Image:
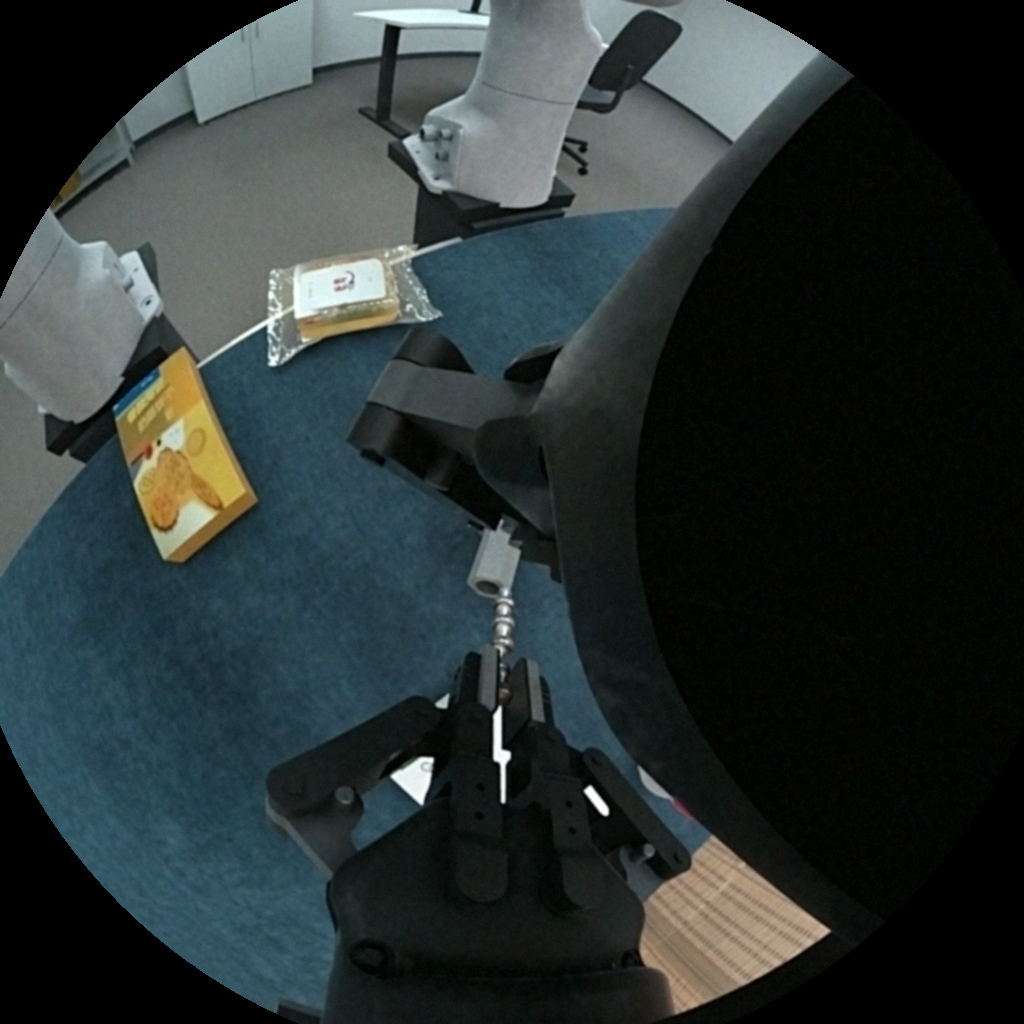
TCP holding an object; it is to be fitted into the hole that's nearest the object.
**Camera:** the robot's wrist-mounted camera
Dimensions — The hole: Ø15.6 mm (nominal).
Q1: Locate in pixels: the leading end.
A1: [504, 591]
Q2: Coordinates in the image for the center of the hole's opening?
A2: [487, 587]
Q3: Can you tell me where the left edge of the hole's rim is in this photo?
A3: [475, 583]
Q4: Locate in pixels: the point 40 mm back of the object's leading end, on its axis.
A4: [501, 637]
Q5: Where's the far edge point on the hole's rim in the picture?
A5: [486, 593]
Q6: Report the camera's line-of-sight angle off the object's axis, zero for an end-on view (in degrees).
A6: 35 deg
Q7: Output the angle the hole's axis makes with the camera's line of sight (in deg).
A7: 61 deg
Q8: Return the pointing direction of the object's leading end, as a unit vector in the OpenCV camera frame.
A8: [0.02, -0.39, 0.92]
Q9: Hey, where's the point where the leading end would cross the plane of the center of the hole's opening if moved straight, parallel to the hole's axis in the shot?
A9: [505, 587]
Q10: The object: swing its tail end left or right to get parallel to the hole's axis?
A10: Left
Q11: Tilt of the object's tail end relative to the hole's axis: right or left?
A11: Right
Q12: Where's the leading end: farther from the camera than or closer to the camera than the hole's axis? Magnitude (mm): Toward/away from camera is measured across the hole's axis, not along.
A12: Closer, 6.2 mm
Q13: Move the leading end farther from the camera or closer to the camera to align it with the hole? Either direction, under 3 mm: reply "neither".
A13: Farther
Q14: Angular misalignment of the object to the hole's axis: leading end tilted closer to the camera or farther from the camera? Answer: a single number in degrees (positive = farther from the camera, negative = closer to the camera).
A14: 27
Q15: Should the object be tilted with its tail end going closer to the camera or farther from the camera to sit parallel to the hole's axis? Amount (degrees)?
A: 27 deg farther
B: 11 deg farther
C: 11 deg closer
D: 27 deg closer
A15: A
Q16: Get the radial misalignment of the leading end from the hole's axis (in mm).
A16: 11.7 mm
